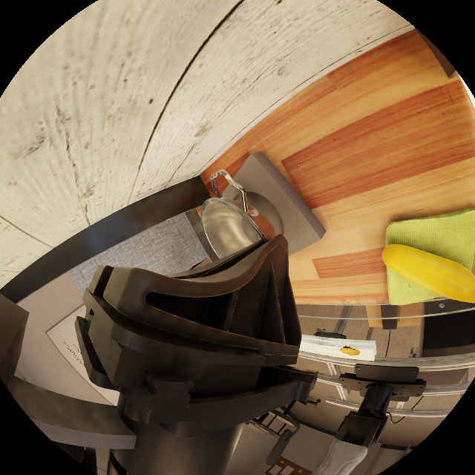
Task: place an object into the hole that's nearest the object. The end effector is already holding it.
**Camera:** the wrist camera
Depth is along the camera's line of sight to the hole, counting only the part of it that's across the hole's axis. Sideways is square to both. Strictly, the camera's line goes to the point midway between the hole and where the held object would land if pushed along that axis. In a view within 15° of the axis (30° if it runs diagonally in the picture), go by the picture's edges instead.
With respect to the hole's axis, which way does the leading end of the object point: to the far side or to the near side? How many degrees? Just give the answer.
10° to the near side

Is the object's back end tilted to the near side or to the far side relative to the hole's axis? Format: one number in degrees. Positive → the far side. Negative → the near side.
+10

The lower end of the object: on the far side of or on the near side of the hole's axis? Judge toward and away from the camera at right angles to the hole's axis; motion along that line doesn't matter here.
near side
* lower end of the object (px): (256, 231)
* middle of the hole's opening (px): (254, 223)
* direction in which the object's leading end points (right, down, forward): [0.71, -0.53, 0.47]
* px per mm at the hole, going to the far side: 0.6
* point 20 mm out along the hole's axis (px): (243, 231)
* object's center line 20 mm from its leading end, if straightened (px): (243, 242)
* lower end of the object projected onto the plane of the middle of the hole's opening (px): (273, 218)
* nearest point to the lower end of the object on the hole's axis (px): (236, 236)
